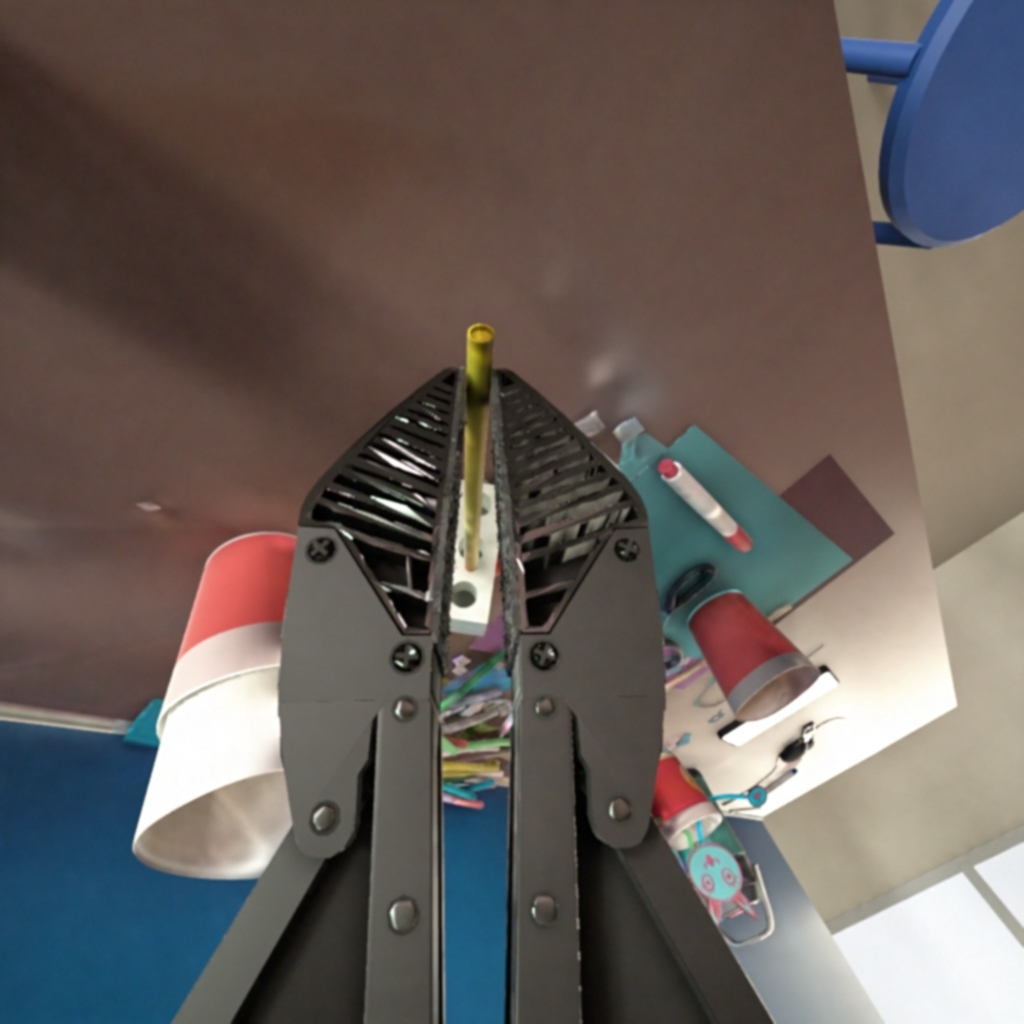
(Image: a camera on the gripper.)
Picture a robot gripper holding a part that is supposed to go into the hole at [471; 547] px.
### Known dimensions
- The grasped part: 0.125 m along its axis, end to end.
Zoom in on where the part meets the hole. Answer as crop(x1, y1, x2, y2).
crop(420, 510, 520, 610)
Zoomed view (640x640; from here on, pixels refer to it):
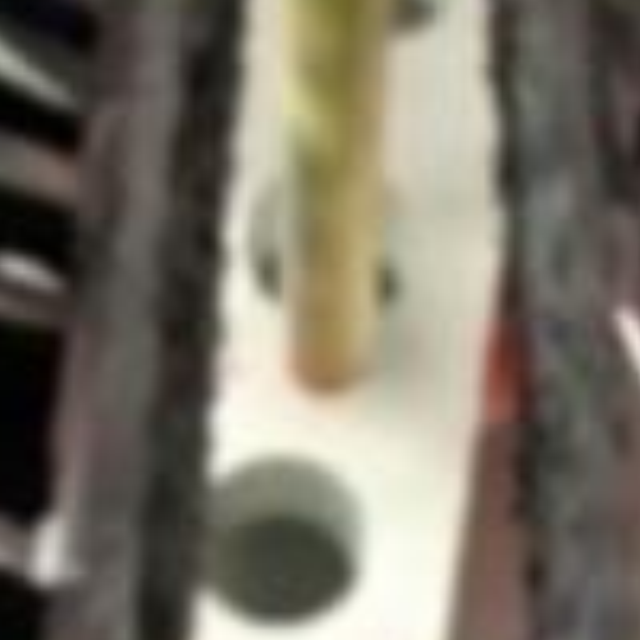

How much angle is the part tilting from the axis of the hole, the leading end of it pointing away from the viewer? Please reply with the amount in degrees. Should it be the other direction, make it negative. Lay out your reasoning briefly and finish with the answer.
If it were straight, the part would be seen about 16° from end-on
It's seen about 24° from end-on
Its rear end leans 24 - 16 = 8° away from the viewer, so its leading end points toward the viewer
So: -8

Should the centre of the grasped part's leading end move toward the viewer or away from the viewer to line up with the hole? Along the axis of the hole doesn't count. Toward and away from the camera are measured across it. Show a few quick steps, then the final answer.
Leading end at [326, 357], hole at [330, 240]
Gap along the axis ≈ 0.6 mm
Pushed straight in, it lands at [326, 359]
Its miss has a component of 119.0 px toward the viewer
Scale that way ≈ 14.49 px/mm
Offset = 119.0 / 14.49 = 8.2 mm
So: away

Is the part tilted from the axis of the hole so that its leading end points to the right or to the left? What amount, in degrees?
right, 1 degree
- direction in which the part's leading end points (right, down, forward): [-0.08, 0.49, 0.87]
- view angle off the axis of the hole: 18 degrees
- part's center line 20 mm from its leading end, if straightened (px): [335, 264]
